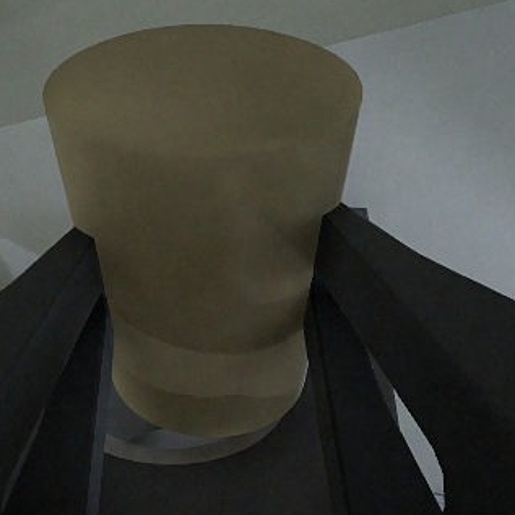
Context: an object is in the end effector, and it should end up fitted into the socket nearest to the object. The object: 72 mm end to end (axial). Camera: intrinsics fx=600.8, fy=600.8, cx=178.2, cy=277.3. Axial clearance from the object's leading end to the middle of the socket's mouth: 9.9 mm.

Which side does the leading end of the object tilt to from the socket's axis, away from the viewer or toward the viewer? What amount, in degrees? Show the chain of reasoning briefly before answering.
If it were straight, the object would be seen about 46° from end-on
It's seen about 33° from end-on
Its rear end leans 46 - 33 = 13° toward the viewer, so its leading end points away from the viewer
Answer: 13 degrees away
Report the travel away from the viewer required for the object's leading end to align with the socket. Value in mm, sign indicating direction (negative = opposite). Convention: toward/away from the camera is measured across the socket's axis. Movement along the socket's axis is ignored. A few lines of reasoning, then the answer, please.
Leading end at [207, 369], socket at [171, 388]
Gap along the axis ≈ 9.9 mm
Pushed straight in, it lands at [208, 400]
Its miss has a component of 14.6 px toward the viewer
Scale that way ≈ 3.11 px/mm
Offset = 14.6 / 3.11 = 4.7 mm
Answer: 4.7
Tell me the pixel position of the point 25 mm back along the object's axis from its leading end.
[206, 298]
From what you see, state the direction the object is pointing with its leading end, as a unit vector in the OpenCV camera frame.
[0.04, 0.67, 0.75]
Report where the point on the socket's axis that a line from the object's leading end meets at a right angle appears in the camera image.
[169, 357]
